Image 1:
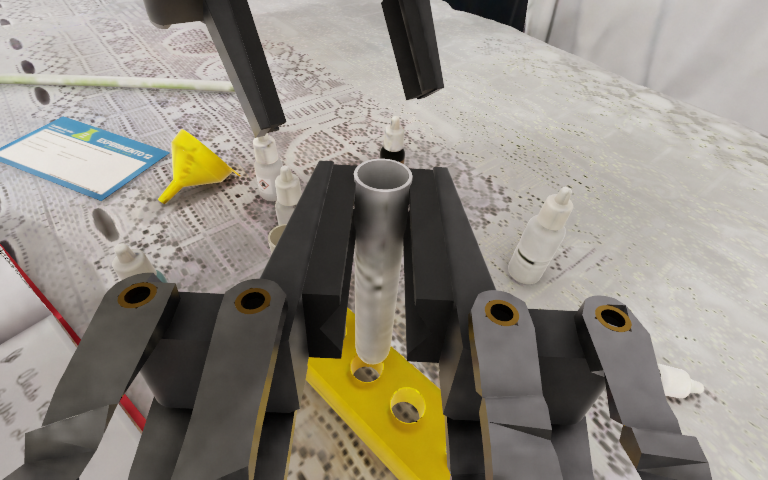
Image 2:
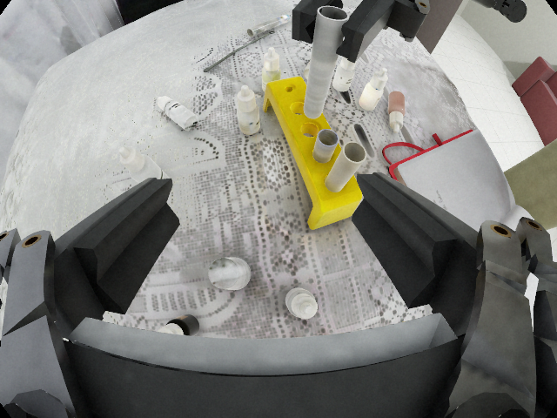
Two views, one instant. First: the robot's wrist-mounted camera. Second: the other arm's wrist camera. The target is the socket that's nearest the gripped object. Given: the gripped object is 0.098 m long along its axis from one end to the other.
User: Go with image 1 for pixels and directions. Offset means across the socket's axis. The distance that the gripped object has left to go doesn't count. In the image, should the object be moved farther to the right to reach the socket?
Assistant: No
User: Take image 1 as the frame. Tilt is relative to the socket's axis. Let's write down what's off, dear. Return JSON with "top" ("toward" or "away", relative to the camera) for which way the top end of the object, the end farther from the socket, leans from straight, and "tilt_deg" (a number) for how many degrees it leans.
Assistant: {"top": "away", "tilt_deg": 4}
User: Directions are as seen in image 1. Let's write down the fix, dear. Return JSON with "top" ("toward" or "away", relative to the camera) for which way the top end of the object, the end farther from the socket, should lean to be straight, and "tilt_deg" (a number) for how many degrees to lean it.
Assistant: {"top": "toward", "tilt_deg": 4}
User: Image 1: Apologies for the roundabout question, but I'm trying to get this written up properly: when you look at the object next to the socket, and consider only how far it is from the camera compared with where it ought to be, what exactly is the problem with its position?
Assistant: It's too close to the camera
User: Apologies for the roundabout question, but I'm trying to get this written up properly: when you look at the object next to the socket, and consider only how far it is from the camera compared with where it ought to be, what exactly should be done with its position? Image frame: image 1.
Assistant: Move it farther from the camera
